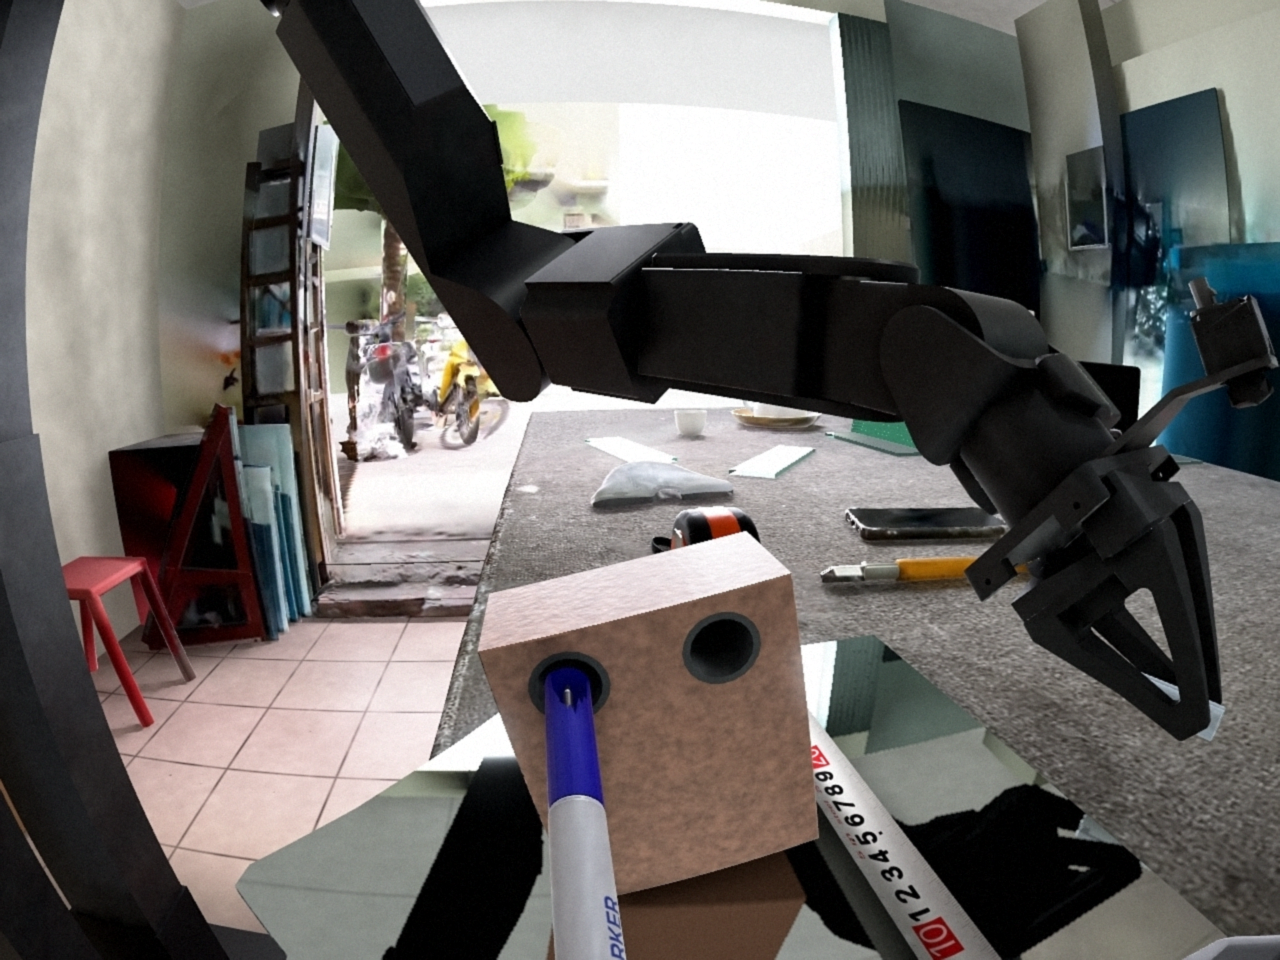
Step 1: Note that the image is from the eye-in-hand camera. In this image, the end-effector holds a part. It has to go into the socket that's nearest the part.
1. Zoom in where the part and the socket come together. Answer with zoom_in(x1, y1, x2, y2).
zoom_in(430, 600, 660, 830)
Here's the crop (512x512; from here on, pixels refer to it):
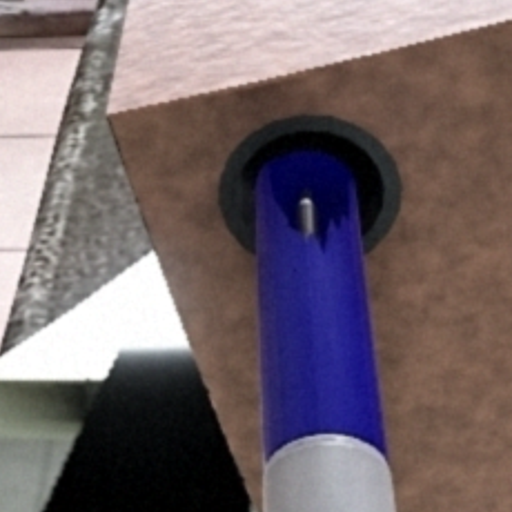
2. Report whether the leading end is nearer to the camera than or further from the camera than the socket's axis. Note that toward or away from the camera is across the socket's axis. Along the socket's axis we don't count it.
nearer
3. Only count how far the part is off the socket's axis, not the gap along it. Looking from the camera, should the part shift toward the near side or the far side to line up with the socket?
Far side
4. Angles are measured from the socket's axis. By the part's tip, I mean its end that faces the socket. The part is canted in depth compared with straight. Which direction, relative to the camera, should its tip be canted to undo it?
Away from the camera
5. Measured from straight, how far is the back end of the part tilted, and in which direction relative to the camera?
8°, away from the camera
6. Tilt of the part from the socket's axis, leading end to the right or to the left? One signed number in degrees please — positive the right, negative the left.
1
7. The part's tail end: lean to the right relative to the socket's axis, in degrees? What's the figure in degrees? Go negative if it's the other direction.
-1
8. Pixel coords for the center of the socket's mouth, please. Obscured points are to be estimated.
[310, 195]
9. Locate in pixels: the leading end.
[305, 187]
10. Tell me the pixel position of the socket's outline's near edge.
[304, 130]
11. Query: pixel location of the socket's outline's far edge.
[315, 257]
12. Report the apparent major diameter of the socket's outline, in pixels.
149 px
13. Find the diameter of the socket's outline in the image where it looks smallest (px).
126 px
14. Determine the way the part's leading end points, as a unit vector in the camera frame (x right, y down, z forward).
[-0.14, -0.34, 0.93]
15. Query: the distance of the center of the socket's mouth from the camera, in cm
15.0 cm
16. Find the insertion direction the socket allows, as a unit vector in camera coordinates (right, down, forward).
[-0.14, -0.20, 0.97]
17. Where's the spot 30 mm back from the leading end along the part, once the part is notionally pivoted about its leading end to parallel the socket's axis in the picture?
[321, 361]
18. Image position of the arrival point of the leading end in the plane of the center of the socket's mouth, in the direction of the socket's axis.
[304, 176]
